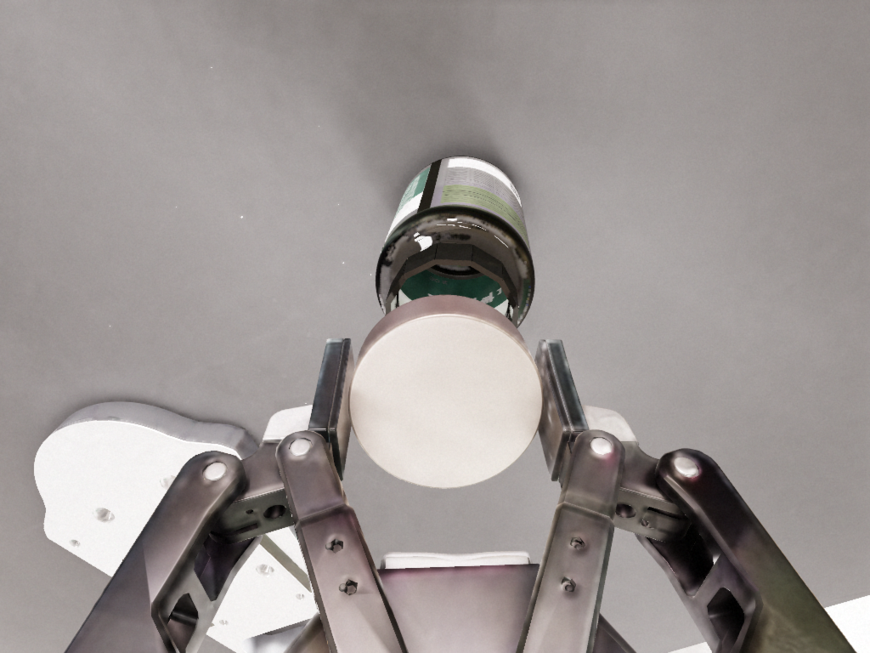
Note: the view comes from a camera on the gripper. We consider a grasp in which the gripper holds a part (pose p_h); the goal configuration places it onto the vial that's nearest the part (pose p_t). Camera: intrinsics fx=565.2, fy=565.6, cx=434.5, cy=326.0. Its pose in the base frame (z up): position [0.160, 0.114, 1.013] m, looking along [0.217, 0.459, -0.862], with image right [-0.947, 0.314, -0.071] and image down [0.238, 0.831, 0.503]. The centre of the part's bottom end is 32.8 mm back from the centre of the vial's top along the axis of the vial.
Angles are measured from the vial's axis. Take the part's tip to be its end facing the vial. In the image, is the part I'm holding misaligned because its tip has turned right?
No
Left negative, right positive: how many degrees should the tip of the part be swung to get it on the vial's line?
4.4°
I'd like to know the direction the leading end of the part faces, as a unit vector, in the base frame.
[0.14, 0.14, -0.98]
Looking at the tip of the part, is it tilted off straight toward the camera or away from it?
Away
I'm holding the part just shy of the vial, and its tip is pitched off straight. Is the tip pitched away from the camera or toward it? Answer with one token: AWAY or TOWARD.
AWAY
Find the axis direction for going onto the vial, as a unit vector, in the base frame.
[0.00, 0.00, -1.00]
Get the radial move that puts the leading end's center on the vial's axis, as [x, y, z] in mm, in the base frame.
[-1.2, -1.7, 0.0]
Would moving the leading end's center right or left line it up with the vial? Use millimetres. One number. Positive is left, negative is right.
0
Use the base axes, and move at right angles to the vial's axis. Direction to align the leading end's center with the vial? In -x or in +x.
-x
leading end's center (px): (444, 378)
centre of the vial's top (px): (451, 320)
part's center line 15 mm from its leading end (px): (445, 402)
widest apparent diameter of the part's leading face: 177 px
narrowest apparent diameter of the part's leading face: 159 px
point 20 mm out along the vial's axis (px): (448, 351)
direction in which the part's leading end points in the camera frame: [-0.02, -0.35, 0.94]
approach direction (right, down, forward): [0.07, -0.50, 0.86]
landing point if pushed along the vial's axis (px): (449, 325)
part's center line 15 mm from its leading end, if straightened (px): (441, 409)
